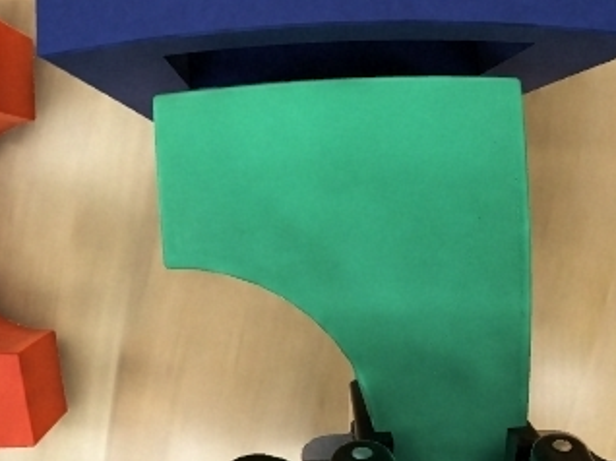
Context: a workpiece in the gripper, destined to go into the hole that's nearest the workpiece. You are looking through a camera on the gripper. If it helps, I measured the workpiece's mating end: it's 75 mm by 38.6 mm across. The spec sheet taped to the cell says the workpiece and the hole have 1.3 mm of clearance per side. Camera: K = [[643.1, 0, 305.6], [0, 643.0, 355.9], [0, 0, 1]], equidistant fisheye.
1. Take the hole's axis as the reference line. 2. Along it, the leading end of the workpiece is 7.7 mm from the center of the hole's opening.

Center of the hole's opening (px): (345,61)
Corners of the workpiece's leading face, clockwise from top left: (151,90), (521,75), (469,100), (180,115)
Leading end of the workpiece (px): (333,91)

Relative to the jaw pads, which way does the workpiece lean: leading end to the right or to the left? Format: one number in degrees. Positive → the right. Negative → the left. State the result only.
-3.4
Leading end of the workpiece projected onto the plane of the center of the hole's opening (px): (330,58)

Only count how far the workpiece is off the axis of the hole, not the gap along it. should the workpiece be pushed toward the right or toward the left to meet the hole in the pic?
toward the right
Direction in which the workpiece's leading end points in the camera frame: [-0.07, -0.97, -0.24]

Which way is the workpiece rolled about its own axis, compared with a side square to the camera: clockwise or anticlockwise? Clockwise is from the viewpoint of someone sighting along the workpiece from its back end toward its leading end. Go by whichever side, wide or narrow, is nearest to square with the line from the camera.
Clockwise

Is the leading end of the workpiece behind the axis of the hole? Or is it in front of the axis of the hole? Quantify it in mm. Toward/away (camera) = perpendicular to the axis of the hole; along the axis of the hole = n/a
Can't tell exactly from this view: probably between 10.0 mm in front and 0.0 mm. A closer look or another angle would help.
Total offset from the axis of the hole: 5.3 mm
